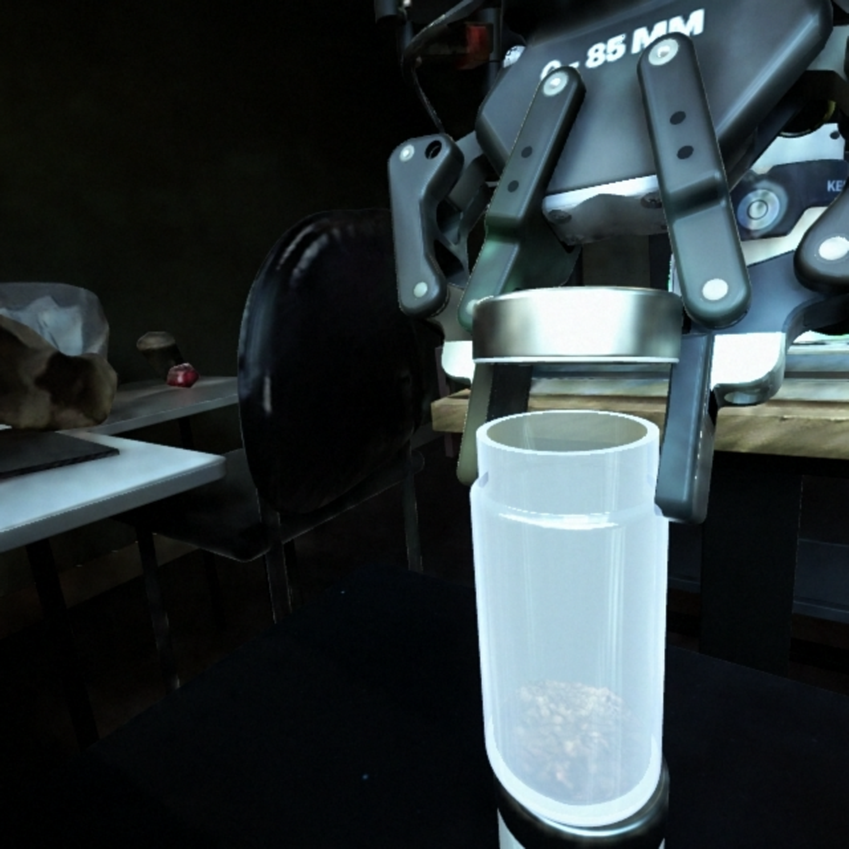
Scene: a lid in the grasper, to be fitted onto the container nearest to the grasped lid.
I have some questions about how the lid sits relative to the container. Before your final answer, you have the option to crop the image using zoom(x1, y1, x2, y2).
zoom(430, 230, 750, 550)
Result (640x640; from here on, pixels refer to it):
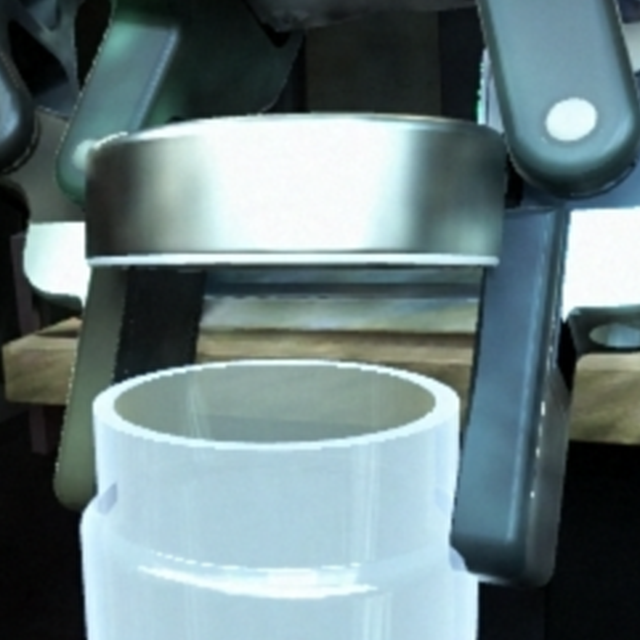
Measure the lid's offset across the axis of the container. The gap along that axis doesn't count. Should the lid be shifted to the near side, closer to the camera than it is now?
Yes
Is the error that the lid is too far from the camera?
Yes
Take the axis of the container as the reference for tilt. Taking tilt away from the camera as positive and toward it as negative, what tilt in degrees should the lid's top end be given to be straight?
-9°
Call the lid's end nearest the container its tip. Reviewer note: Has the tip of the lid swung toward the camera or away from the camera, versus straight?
The tip has swung 9° toward the camera.
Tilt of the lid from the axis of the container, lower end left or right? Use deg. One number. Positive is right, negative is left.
-3
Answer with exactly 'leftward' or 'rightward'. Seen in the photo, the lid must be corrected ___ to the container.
leftward
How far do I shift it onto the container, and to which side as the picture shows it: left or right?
1.7 mm to the left
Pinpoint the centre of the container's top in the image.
(268, 396)
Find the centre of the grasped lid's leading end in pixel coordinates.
(282, 267)
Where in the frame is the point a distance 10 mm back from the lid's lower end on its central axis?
(285, 176)
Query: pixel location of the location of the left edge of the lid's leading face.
(87, 267)
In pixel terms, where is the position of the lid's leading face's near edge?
(285, 262)
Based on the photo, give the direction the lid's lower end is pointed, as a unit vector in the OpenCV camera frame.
[0.00, 1.00, 0.09]
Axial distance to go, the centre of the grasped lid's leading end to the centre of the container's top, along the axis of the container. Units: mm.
13.4 mm
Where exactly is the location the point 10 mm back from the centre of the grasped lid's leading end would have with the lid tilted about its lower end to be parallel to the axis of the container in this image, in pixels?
(280, 176)
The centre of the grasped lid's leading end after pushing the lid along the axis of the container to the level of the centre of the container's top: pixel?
(284, 383)
